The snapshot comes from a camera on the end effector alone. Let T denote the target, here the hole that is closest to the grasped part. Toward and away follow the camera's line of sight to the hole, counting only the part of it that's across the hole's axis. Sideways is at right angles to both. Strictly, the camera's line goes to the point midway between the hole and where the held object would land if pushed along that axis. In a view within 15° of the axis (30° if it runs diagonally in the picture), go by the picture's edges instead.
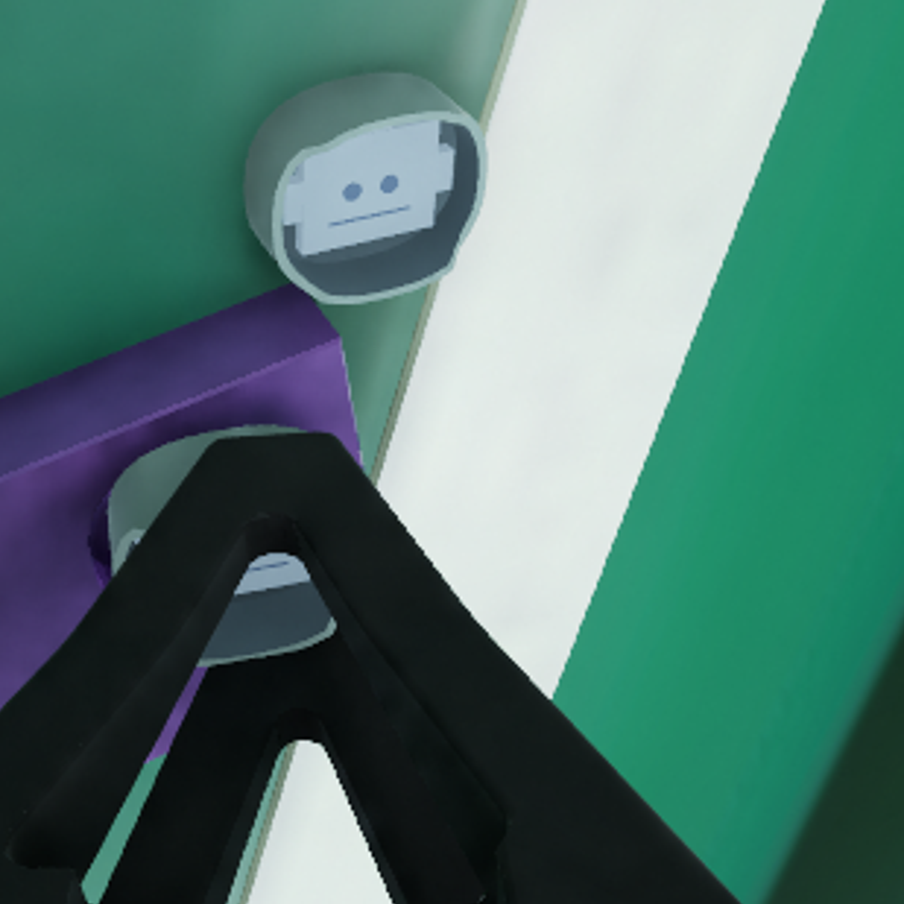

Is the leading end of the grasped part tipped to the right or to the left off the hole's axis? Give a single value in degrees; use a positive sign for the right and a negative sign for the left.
13.6
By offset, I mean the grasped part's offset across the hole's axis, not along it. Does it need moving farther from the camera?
Yes.
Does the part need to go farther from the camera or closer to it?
Farther from the camera, by 6.5 mm.
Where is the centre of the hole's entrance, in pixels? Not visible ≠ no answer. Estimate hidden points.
[204, 520]
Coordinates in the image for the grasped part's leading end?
[229, 506]
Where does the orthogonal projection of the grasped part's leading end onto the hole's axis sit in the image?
[222, 553]
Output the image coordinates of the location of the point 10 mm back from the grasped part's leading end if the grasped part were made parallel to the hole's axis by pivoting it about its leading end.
[261, 565]
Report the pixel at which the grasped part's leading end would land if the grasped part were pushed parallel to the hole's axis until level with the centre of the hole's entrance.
[211, 473]
